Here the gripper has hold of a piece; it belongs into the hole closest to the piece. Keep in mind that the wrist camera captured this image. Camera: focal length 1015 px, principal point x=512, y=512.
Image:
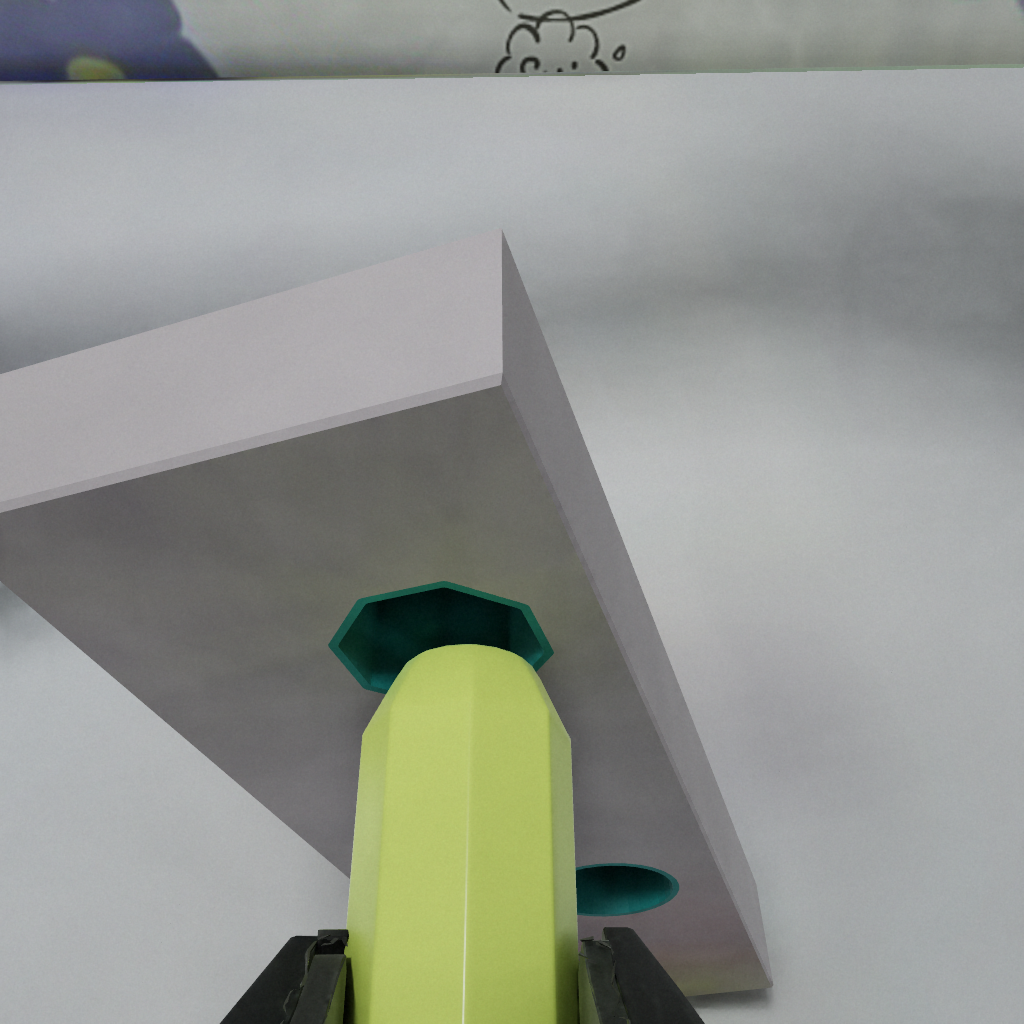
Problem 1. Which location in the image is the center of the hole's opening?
x=441, y=649
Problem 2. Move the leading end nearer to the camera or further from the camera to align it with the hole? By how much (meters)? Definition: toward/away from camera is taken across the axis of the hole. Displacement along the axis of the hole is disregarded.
0.000 m
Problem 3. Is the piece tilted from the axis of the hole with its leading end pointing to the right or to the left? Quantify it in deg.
0.1° right
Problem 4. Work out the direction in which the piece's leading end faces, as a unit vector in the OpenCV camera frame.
[0.00, -0.83, 0.56]
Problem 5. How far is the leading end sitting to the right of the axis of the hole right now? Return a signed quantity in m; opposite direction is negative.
0.003
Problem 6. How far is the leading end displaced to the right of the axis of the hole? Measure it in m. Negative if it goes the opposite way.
0.003
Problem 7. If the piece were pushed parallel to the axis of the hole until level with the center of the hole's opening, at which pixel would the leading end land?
x=469, y=652
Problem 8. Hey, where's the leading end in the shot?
x=468, y=671
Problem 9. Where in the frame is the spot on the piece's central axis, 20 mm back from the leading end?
x=463, y=878
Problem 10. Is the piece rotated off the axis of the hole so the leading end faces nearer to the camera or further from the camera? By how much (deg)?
7.3° nearer
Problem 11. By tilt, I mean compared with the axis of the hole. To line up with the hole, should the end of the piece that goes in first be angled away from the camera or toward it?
away
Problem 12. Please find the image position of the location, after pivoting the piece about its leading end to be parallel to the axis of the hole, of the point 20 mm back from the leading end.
x=464, y=868
